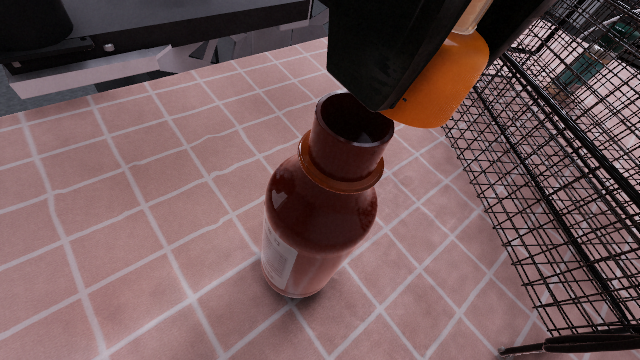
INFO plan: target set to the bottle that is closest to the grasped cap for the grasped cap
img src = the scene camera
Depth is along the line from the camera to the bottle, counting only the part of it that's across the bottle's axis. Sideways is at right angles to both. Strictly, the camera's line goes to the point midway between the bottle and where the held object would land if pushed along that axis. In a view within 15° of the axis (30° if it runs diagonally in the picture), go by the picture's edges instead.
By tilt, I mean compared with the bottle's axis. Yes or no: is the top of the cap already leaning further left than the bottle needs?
no

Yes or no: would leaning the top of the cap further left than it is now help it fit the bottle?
yes

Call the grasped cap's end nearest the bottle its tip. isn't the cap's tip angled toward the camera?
yes

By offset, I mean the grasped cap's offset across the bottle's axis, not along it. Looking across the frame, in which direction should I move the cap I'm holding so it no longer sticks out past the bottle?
To the left.

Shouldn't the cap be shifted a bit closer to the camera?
Yes

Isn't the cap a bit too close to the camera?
No
